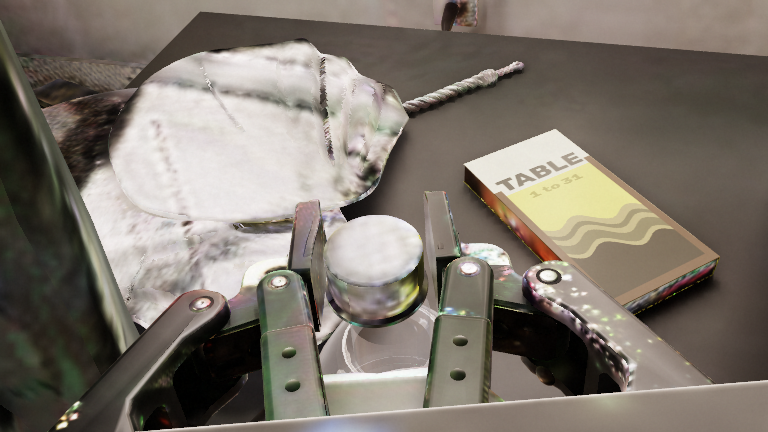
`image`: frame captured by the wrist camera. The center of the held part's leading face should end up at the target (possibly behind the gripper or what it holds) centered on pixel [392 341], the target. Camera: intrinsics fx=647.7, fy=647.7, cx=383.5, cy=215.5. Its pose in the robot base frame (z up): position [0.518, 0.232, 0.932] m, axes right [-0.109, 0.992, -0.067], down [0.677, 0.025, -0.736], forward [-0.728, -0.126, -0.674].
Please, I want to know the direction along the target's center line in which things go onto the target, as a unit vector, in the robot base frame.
[0.00, 0.00, -1.00]
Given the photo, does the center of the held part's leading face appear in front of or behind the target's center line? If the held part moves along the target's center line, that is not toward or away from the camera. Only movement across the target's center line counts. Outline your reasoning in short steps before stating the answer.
Bottom at [377, 287], target at [392, 341]
Gap along the axis ≈ 19.9 mm
Pushed straight on, it lands at [381, 327]
Its miss has a component of 15.5 px away from the viewer
Scale that way ≈ 2.45 px/mm
Offset = 15.5 / 2.45 = 6.3 mm
Final answer: Behind
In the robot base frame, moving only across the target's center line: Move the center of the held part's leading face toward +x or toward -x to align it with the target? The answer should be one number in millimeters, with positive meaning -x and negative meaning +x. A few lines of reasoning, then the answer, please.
Move to the right ≈ 3.0 mm, along [-0.19, 0.98, 0.00]
Move away from the viewer ≈ -6.3 mm, along [-0.98, -0.19, 0.00]
x: 3.0 × -0.19 + -6.3 × -0.98 = 5.6 mm
Final answer: -5.6
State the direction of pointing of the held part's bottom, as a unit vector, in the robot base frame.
[-0.01, 0.00, -1.00]
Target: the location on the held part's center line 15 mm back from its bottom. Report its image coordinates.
[373, 254]
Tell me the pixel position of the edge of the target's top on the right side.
[448, 335]
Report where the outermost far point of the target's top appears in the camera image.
[387, 298]
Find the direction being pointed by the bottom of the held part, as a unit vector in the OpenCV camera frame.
[0.07, 0.73, 0.68]
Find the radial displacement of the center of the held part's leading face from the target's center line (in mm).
7.0 mm
